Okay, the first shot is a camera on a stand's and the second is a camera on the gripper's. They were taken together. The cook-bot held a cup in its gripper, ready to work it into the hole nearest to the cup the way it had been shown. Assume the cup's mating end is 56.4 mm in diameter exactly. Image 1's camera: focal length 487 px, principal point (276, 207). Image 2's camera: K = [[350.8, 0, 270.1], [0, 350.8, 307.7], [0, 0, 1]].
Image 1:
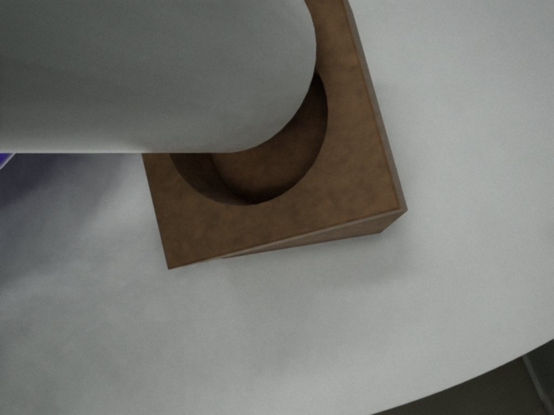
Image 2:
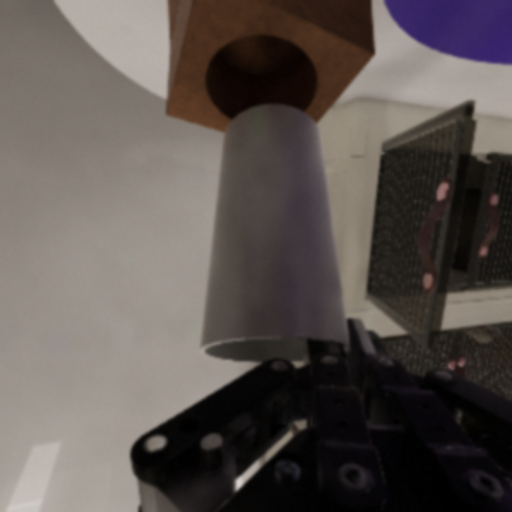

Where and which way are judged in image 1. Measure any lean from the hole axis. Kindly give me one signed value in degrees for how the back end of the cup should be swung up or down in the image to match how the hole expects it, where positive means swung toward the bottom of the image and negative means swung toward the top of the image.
-3°

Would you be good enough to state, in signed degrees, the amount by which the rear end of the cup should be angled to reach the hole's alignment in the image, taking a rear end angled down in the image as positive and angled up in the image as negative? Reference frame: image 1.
-3°

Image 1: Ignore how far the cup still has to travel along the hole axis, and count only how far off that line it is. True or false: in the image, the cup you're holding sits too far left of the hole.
False

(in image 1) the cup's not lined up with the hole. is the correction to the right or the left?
to the left

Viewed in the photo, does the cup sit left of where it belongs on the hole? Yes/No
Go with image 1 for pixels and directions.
No

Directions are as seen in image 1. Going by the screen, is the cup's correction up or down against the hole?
The correction is down on the screen.

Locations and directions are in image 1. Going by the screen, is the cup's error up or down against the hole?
The error is up on the screen.

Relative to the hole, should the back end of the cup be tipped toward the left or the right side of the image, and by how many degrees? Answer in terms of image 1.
Toward the right side, 5 degrees

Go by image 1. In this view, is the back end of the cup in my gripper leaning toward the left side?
Yes
